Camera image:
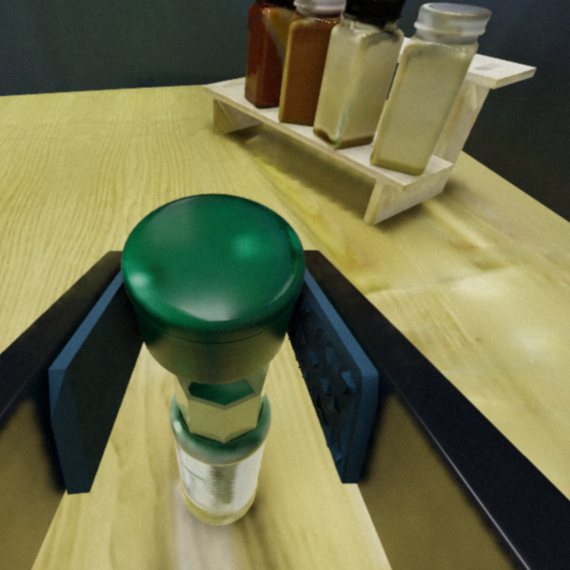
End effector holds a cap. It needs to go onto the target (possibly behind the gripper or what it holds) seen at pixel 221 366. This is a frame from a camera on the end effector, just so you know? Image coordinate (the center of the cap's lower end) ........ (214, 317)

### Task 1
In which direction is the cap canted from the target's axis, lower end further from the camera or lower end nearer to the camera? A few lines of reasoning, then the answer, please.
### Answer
If it were straight, the cap would be seen about 43° from end-on
It's seen about 34° from end-on
Its back end leans 43 - 34 = 9° nearer to the camera, so its lower end points further from the camera
Answer: further
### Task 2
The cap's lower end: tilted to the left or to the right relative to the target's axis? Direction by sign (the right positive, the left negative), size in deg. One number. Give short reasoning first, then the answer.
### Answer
Lower end at (214, 317)
20 mm back along its center line: (213, 260)
If it were straight, that would be at (213, 249)
The difference has a component of 0.1 px to the right
At about 5.07 px/mm, that's 0.1 / 5.07 = 0.0 mm
Its back end leans asin(0.0 / 20) = 0° that way
Answer: 0
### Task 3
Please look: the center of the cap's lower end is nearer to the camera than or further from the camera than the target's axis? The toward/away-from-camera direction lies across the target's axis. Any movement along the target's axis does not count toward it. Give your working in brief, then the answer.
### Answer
Lower end at (214, 317), target at (221, 366)
Gap along the axis ≈ 27.1 mm
Pushed straight on, it lands at (214, 381)
Its miss has a component of 15.5 px nearer to the camera
Scale that way ≈ 2.86 px/mm
Offset = 15.5 / 2.86 = 5.4 mm
Answer: nearer
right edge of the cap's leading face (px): (286, 318)
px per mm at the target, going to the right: 3.4
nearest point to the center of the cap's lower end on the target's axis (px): (223, 301)
